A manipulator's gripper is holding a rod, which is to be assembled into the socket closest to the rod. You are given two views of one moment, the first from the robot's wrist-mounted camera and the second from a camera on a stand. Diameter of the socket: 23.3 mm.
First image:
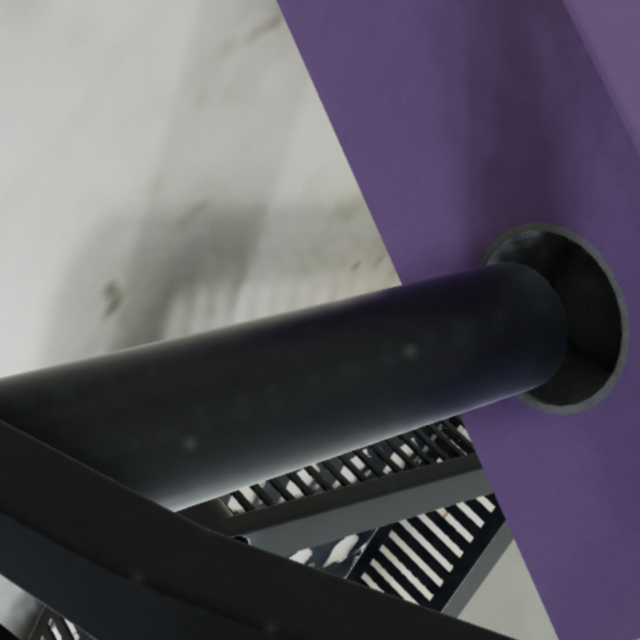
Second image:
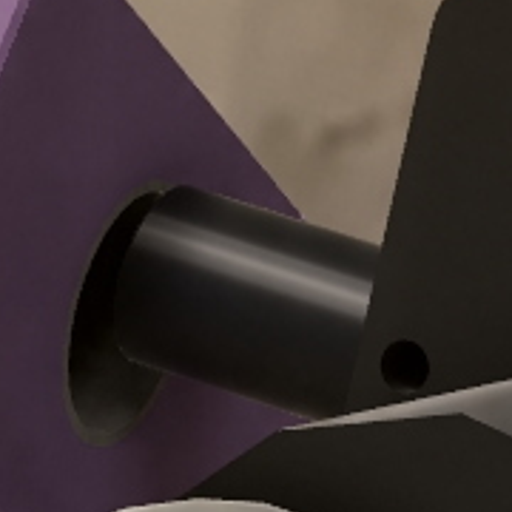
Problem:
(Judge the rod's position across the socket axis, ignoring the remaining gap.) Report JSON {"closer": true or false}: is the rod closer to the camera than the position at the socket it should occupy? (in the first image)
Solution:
{"closer": false}
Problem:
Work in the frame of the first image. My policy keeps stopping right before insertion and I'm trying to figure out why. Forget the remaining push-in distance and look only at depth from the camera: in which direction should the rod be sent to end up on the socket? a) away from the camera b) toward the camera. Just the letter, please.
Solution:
b
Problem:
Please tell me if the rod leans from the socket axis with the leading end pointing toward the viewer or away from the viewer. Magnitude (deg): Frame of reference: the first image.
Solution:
Away, 2.8°
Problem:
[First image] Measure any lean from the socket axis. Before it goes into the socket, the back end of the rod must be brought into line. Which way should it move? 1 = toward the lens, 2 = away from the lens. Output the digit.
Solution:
2
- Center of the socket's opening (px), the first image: (545, 318)
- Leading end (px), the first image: (513, 325)
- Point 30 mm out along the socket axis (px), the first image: (386, 366)
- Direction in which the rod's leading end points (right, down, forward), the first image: [0.73, -0.14, 0.67]
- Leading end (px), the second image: (160, 273)
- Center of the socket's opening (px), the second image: (130, 313)
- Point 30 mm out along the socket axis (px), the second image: (418, 390)
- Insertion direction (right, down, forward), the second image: [-0.91, -0.23, 0.36]
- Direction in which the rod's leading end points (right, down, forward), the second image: [-0.89, -0.27, 0.37]
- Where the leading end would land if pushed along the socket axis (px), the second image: (153, 271)
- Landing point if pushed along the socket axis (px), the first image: (517, 324)
